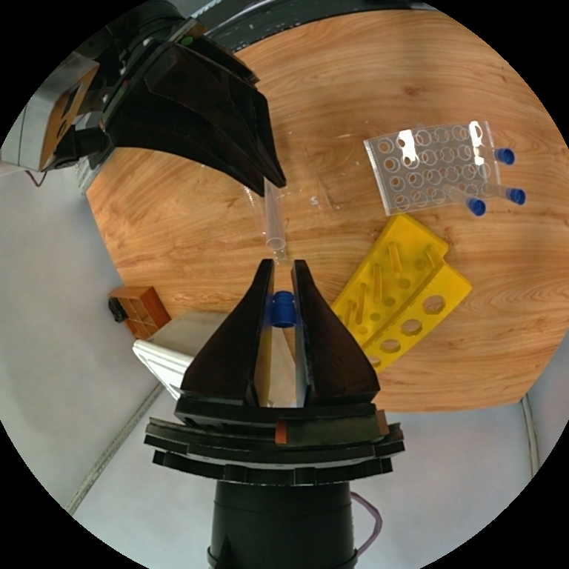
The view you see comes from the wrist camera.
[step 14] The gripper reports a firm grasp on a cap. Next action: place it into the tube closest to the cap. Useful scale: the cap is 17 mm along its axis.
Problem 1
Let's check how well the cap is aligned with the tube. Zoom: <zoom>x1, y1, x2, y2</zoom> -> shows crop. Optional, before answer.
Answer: <zoom>200, 200, 370, 370</zoom>
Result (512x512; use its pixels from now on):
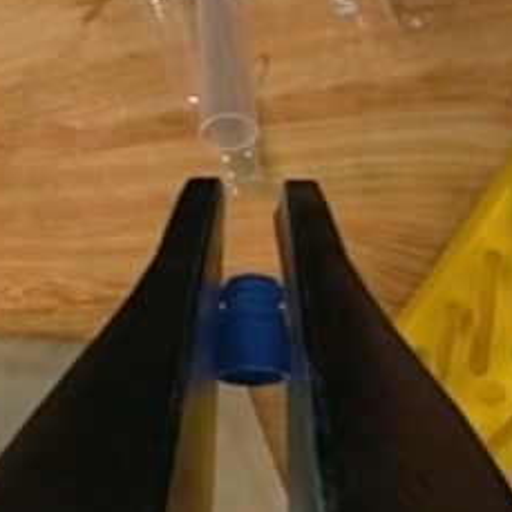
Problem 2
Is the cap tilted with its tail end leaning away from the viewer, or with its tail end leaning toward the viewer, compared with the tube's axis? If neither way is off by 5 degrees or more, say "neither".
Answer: neither
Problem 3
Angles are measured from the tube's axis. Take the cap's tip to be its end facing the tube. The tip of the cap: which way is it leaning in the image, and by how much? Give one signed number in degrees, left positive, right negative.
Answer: -4°
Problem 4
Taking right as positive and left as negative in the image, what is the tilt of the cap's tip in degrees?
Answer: 4°
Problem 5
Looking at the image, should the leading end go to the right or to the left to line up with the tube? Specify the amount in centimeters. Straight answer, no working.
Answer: left, 0.2 cm
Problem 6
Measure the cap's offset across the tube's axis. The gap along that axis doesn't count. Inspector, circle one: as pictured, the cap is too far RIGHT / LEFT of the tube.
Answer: Right
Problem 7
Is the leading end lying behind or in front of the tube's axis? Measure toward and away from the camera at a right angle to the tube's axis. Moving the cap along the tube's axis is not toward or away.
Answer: in front
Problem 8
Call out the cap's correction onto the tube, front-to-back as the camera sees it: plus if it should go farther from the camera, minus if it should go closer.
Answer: +4 mm
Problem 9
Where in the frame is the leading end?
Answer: (251, 283)
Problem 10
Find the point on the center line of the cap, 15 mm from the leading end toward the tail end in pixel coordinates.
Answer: (252, 367)
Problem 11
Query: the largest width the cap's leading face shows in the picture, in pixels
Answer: 63 px
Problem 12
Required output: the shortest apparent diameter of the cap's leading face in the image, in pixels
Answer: 24 px
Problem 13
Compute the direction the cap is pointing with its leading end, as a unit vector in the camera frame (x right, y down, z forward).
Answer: [-0.01, -0.91, 0.42]
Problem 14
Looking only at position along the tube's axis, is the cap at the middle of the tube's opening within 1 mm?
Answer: no
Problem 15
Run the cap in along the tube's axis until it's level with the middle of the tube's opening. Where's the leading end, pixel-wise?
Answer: (238, 119)
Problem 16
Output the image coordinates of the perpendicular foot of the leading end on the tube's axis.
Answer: (240, 293)
